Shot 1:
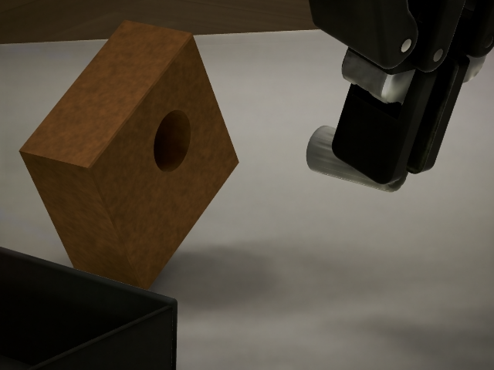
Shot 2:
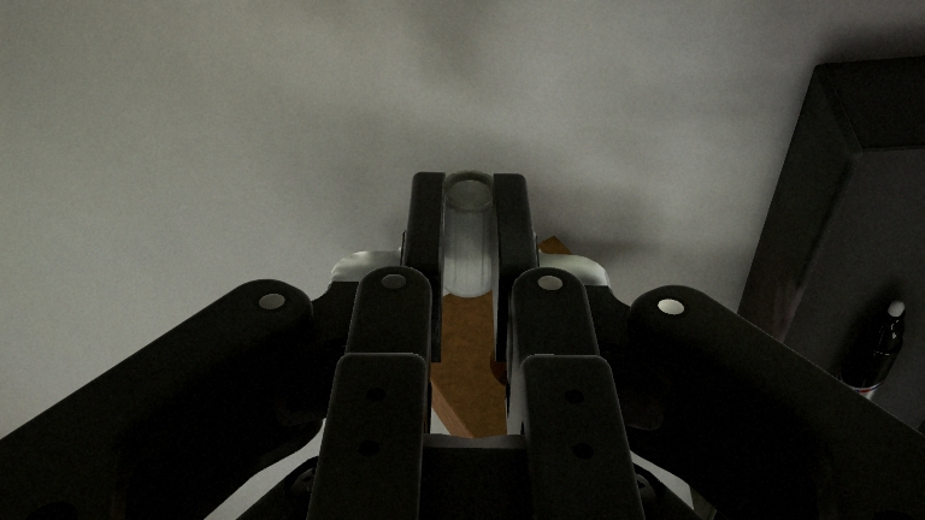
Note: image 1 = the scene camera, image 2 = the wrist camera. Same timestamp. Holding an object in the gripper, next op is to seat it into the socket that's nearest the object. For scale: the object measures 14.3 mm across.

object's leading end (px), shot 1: (320, 148)
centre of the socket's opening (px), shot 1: (172, 141)
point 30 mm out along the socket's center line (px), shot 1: (254, 160)
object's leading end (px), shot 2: (468, 274)
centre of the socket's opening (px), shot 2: (524, 360)
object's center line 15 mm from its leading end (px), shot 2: (468, 231)
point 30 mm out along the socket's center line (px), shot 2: (518, 296)
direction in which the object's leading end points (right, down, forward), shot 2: [-0.01, 0.65, 0.76]
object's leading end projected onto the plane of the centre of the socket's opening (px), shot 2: (484, 376)
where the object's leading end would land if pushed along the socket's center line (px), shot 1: (193, 120)
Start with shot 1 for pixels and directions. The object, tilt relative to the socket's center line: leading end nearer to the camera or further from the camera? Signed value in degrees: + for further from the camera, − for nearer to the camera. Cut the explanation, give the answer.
5.9
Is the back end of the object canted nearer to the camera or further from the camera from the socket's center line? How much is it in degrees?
5.9 deg nearer
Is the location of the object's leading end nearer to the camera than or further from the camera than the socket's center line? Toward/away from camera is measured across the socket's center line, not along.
further
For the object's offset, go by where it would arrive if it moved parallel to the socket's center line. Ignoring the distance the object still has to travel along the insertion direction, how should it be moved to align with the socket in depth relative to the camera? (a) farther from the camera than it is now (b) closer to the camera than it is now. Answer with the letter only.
b
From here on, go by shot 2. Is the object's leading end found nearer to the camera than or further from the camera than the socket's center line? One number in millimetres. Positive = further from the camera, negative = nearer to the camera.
-3.5
